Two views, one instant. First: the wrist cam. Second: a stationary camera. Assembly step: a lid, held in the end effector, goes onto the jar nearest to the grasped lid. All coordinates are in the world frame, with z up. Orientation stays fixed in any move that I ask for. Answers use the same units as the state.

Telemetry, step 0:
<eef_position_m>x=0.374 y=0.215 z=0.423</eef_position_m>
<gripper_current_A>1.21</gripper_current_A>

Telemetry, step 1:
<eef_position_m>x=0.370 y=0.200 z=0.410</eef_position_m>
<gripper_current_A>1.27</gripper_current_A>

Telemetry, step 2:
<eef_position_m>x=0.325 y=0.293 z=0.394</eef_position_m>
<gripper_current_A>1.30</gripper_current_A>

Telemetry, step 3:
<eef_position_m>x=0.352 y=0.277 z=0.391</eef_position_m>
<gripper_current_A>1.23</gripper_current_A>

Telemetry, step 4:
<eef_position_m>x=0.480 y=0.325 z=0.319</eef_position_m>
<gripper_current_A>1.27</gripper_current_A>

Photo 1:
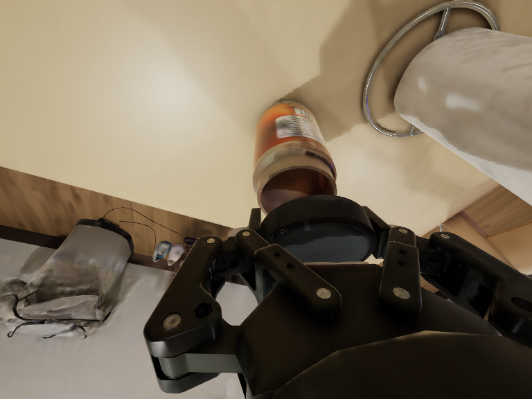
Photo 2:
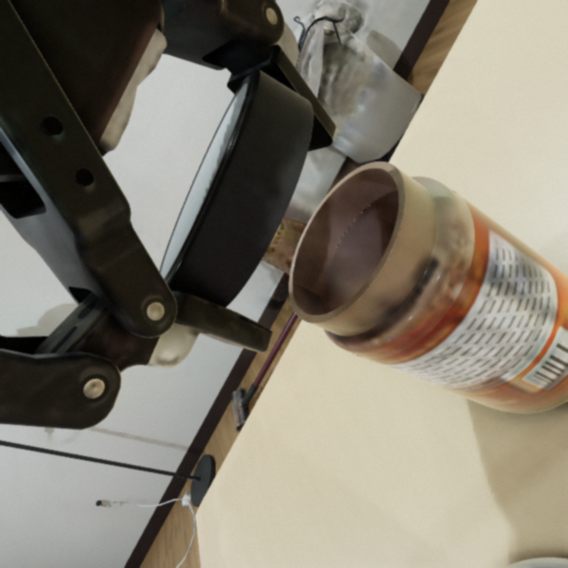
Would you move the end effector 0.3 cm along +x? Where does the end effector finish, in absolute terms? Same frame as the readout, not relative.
x=0.483 y=0.325 z=0.319
